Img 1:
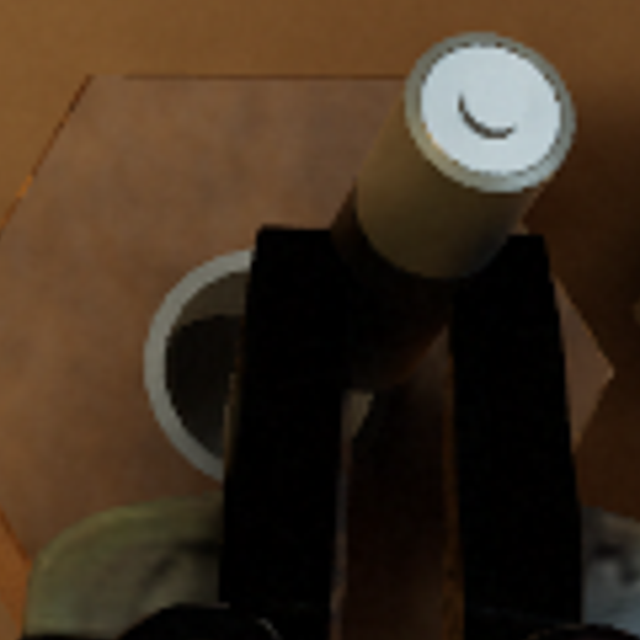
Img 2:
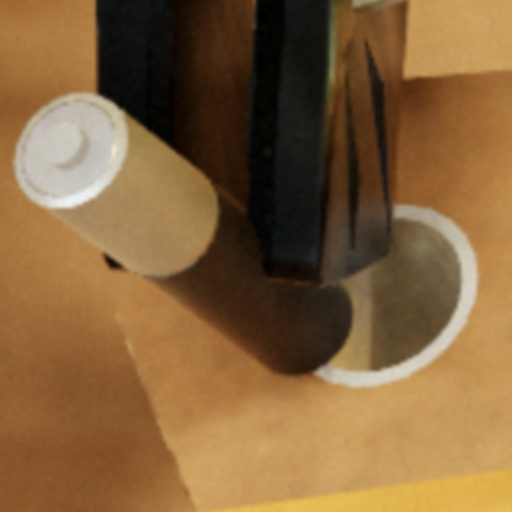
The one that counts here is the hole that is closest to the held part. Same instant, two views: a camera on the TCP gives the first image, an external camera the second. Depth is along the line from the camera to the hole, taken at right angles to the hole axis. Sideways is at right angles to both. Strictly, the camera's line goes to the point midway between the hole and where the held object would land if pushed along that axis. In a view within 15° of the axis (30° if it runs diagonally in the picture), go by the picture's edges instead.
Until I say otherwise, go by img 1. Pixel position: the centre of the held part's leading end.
(356, 328)
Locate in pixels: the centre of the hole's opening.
(268, 369)
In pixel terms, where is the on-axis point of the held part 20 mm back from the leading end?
(413, 238)
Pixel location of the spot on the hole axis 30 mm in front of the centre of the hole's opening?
(333, 303)
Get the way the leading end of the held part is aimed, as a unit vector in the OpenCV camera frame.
[-0.10, 0.39, 0.92]
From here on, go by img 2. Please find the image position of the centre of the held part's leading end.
(302, 325)
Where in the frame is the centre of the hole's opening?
(379, 294)
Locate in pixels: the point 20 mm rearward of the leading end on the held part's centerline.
(198, 245)
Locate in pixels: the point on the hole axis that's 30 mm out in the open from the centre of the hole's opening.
(240, 119)
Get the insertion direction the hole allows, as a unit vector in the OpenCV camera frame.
[0.37, 0.48, 0.80]
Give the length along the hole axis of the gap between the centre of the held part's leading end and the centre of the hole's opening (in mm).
0.7
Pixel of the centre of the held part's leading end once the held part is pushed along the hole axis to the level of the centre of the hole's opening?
(305, 328)
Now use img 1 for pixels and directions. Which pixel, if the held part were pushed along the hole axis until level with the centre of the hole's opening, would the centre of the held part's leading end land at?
(355, 330)
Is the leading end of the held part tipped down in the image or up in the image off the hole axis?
down
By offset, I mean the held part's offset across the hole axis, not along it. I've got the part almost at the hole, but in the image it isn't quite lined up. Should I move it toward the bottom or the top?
bottom
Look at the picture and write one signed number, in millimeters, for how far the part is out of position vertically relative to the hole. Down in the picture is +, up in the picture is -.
-3.1 mm
